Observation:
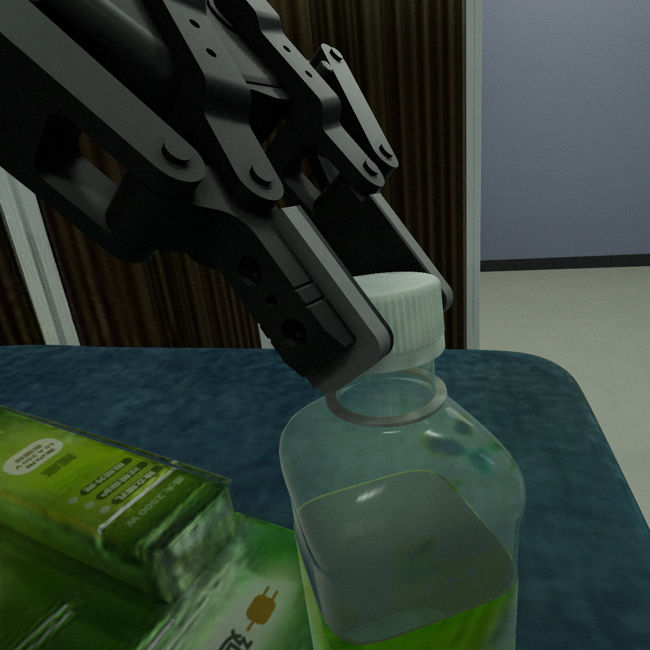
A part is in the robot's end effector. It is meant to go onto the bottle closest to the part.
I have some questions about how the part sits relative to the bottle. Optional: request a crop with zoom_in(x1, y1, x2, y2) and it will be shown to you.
zoom_in(290, 240, 500, 450)
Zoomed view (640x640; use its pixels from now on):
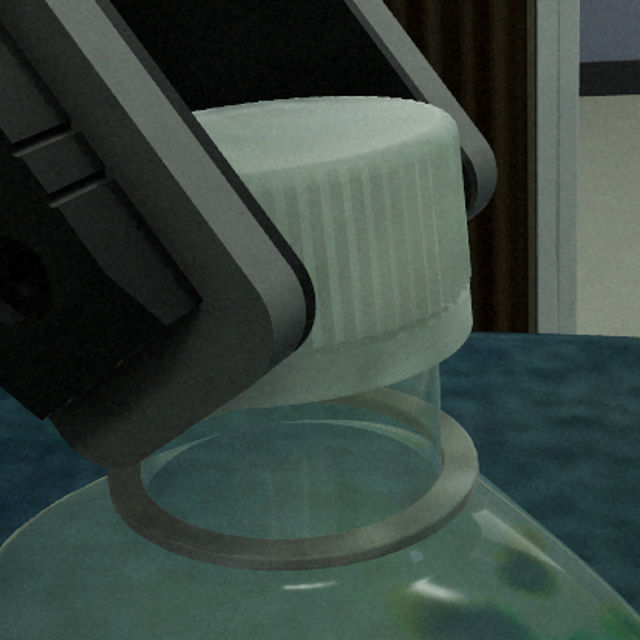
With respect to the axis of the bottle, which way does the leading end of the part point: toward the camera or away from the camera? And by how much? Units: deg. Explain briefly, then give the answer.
If it were straight, the part would be seen about 66° from end-on
It's seen about 71° from end-on
Its top leans 71 - 66 = 5° away from the camera, so its leading end points toward the camera
Answer: 5° toward
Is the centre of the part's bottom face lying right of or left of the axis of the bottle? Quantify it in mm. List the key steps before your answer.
Leading end at [278, 336], bottle at [289, 457]
Gap along the axis ≈ 11.5 mm
Pushed straight on, it lands at [286, 457]
Its miss has a component of 2.6 px left
Scale that way ≈ 11.56 px/mm
Offset = 2.6 / 11.56 = 0.2 mm
Answer: 0.2 mm left
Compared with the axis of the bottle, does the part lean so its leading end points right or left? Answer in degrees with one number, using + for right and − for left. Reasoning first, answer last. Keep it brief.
Leading end at [278, 336]
10 mm back along its center line: [265, 222]
If it were straight, that would be at [270, 224]
The difference has a component of 4.7 px left
At about 12.24 px/mm, that's 4.7 / 12.24 = 0.4 mm
Its top leans asin(0.4 / 10) = 2° that way, so its leading end points right
Answer: +2
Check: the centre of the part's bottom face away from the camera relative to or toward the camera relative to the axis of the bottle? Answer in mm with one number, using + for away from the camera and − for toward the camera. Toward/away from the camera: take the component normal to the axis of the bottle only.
0.0
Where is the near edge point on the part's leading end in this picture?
[282, 407]
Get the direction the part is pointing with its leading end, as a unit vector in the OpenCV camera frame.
[0.14, 0.96, 0.26]
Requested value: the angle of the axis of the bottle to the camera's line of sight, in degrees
61
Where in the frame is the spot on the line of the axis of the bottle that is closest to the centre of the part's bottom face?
[280, 336]
